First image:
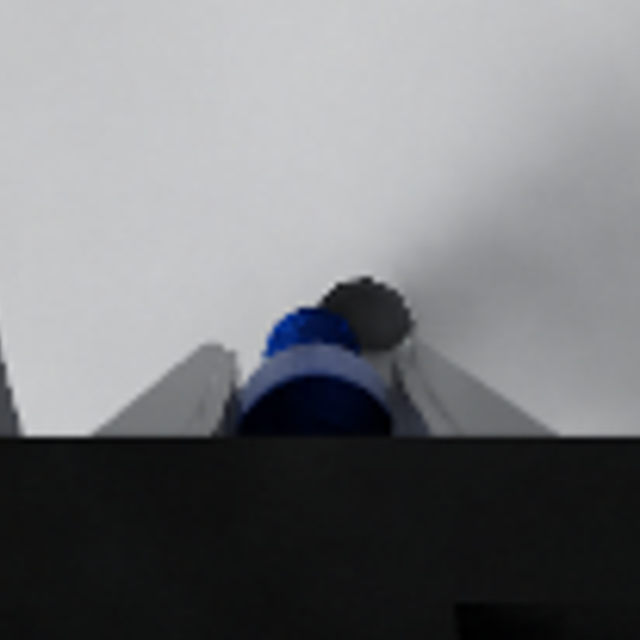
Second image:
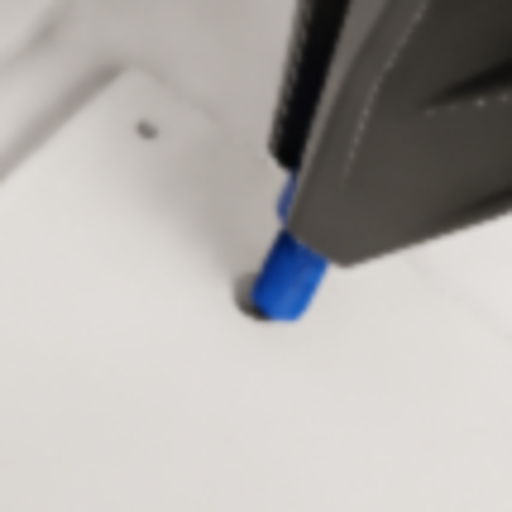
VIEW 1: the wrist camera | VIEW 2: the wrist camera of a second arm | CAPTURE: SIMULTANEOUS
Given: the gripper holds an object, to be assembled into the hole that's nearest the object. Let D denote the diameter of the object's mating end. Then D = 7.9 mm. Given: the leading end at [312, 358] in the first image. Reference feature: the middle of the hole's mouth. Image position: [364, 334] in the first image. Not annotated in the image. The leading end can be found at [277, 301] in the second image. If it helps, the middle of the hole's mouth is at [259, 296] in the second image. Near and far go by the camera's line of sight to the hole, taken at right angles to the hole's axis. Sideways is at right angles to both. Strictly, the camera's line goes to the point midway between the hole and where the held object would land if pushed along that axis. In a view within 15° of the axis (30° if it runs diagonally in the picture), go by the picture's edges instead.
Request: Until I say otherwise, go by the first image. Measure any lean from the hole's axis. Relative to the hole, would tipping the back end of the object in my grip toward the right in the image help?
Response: No
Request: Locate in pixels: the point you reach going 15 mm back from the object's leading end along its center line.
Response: [315, 415]
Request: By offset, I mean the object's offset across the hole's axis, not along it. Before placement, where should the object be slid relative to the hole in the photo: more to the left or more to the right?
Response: It should be slid more to the right.
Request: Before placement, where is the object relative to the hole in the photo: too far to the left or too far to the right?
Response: It's too far to the left.
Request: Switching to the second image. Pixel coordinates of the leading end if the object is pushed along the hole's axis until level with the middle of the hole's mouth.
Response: [264, 318]
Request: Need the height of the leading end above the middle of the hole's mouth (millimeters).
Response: 5 mm
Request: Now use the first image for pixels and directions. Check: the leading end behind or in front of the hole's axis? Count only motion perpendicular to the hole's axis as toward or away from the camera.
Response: Behind
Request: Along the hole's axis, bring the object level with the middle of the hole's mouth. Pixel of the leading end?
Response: [317, 337]
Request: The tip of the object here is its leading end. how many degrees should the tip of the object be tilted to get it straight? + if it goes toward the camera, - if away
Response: +4.1°
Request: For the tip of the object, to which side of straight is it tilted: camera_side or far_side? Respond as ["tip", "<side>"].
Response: ["tip", "far_side"]
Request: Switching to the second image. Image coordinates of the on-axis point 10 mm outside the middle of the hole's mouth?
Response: [283, 261]
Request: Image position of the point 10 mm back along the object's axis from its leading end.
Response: [298, 259]
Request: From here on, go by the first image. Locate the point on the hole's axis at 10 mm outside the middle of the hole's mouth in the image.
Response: [356, 376]
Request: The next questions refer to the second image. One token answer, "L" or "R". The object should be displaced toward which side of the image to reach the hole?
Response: L
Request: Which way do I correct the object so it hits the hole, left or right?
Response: left
